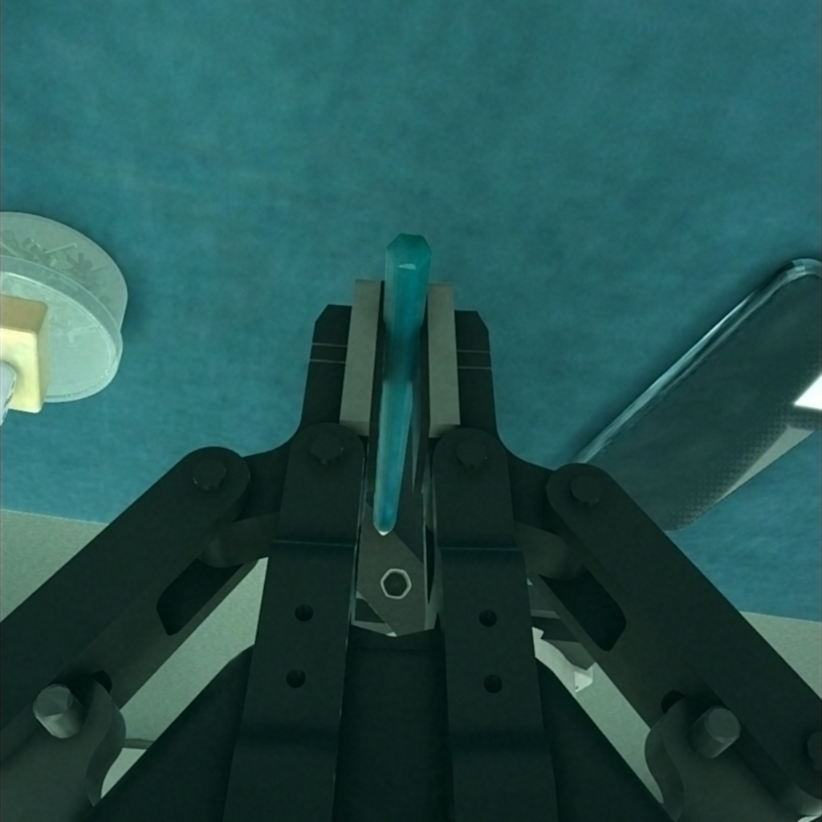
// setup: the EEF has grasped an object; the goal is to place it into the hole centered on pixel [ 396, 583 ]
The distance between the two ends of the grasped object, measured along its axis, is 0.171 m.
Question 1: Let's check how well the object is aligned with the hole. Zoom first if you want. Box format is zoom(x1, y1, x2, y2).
zoom(280, 460, 450, 630)
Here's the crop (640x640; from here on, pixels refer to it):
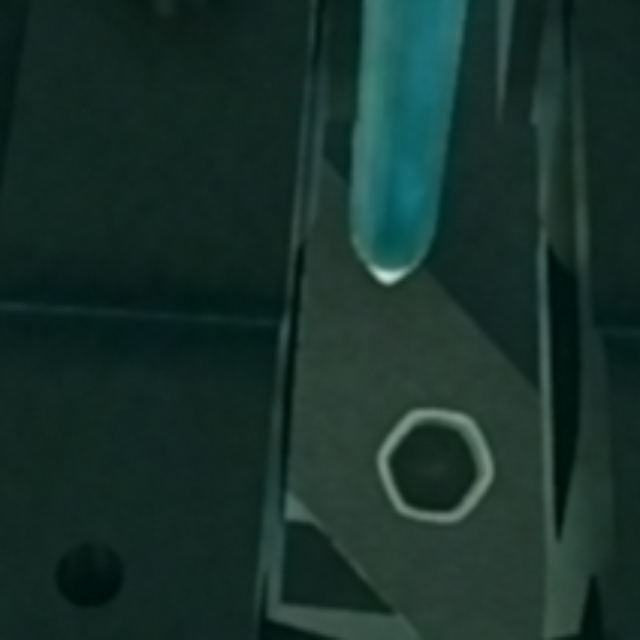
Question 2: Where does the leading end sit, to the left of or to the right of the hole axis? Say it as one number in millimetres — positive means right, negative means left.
-4.6
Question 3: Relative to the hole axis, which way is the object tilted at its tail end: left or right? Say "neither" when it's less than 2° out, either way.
neither
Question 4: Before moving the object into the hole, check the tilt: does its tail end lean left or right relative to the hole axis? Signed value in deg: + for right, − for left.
+1
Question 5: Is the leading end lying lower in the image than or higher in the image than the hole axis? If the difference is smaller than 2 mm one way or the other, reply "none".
higher
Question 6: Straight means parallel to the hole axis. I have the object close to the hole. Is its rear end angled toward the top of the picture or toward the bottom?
Top
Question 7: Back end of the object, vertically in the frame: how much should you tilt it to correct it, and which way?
11°, down
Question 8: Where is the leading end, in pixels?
[387, 281]
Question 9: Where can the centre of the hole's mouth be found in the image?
[435, 465]
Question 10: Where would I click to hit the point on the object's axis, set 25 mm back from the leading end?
[394, 202]
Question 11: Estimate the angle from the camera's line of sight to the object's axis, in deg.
16
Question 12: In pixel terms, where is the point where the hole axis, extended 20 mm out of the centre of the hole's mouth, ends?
[439, 462]
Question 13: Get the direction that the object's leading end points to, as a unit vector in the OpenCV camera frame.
[-0.06, 0.41, 0.91]
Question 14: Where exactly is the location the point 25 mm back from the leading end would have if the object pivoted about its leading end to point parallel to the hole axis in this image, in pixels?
[387, 260]
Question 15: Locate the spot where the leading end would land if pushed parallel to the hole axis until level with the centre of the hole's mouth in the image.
[387, 283]
